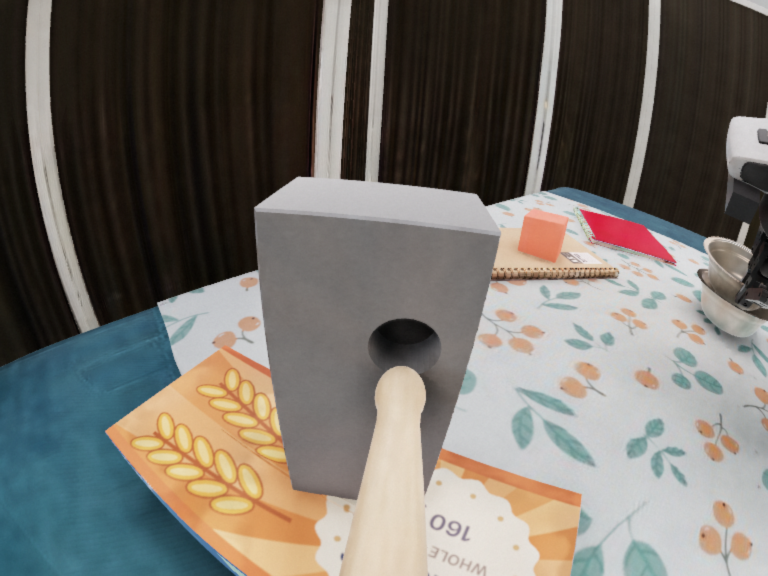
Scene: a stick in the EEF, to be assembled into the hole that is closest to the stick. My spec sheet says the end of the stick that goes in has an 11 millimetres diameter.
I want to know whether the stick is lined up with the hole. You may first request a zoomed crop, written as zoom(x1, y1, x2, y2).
zoom(220, 180, 530, 490)
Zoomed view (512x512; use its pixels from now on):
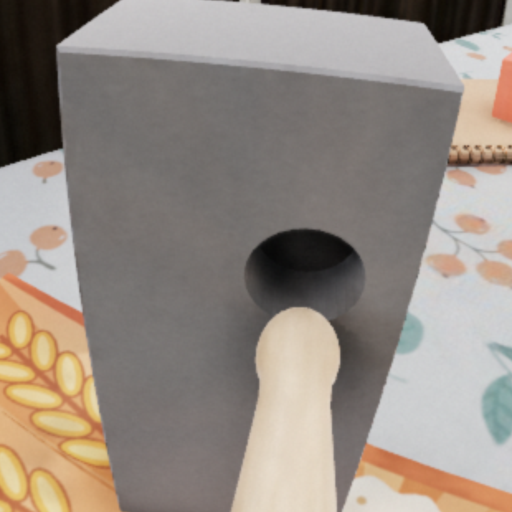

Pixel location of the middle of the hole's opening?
(304, 279)

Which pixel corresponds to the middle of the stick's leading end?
(301, 315)

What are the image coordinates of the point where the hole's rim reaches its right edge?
(365, 282)

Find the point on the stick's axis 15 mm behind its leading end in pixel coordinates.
(293, 405)

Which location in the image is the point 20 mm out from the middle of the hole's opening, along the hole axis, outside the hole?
(298, 391)

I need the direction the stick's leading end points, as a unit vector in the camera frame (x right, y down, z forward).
[0.09, -0.59, 0.80]

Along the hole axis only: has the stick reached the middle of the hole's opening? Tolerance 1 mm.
Yes

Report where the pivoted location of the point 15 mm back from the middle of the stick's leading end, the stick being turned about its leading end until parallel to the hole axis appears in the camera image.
(296, 396)

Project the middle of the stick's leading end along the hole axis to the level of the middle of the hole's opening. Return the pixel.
(301, 310)

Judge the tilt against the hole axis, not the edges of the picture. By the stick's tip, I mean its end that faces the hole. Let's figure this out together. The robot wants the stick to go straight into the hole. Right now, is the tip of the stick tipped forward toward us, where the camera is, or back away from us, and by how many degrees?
Forward toward us, 8 degrees.

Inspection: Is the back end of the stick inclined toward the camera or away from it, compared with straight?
The back end is inclined 8° away from the camera.

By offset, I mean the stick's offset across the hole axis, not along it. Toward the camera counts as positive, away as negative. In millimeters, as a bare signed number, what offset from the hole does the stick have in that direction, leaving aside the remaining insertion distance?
-5.7

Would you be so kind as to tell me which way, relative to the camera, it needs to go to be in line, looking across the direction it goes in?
Toward the camera

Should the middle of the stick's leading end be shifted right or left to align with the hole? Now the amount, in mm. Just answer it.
0.2 mm right

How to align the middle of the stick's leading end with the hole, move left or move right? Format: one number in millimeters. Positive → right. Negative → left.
0.2
